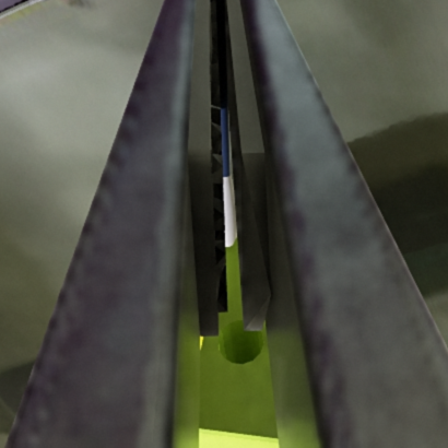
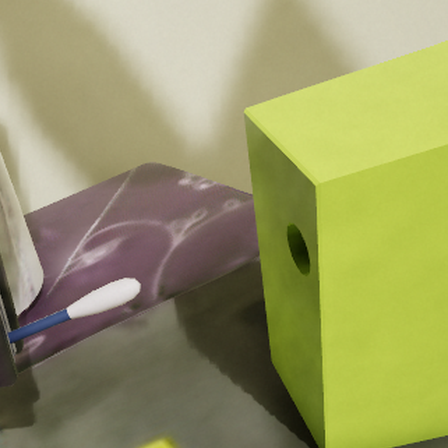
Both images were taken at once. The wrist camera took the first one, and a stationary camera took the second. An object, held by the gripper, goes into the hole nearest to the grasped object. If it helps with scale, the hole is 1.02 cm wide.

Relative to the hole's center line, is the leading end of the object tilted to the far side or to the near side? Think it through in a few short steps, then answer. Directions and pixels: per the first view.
If it were straight, the object would be seen about 47° from end-on
It's seen about 57° from end-on
Its back end leans 57 - 47 = 10° to the far side, so its leading end points to the near side
=> near side

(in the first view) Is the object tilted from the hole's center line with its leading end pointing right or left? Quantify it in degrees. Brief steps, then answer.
Leading end at (226, 245)
30 mm back along its center line: (221, 98)
If it were straight, that would be at (208, 111)
The difference has a component of 15.9 px right
At about 5.51 px/mm, that's 15.9 / 5.51 = 2.9 mm
Its back end leans asin(2.9 / 30) = 6° that way, so its leading end points left
=> 6° left

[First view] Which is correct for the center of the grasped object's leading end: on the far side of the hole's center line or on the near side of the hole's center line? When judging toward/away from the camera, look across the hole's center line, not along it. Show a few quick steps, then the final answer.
The first view: leading end at (226, 245), hole at (240, 341)
The second view: leading end at (140, 283), hole at (298, 249)
Let g be the gap along the axis, d the offset away from the first view's camera, and s the offset to the right in the first view
s ≈ -0.1 mm
In the first view it looks 16.0 mm out along the axis: 0.62 g + 0.79 d = 16.0
In the second view it looks 27.4 mm out along the axis: 0.96 g + 0.11 d + 0.25 s = 27.4
Solving: g = 28.8 mm, d = -2.4 mm
=> near side
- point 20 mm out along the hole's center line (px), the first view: (230, 271)
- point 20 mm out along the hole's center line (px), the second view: (188, 280)
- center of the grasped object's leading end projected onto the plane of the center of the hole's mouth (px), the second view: (296, 238)
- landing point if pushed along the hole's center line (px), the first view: (241, 350)

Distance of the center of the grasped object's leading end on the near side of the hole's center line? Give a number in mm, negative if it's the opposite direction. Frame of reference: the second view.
0.9

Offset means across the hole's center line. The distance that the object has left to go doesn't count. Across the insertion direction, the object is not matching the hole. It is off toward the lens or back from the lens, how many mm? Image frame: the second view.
Toward the lens, 0.9 mm.
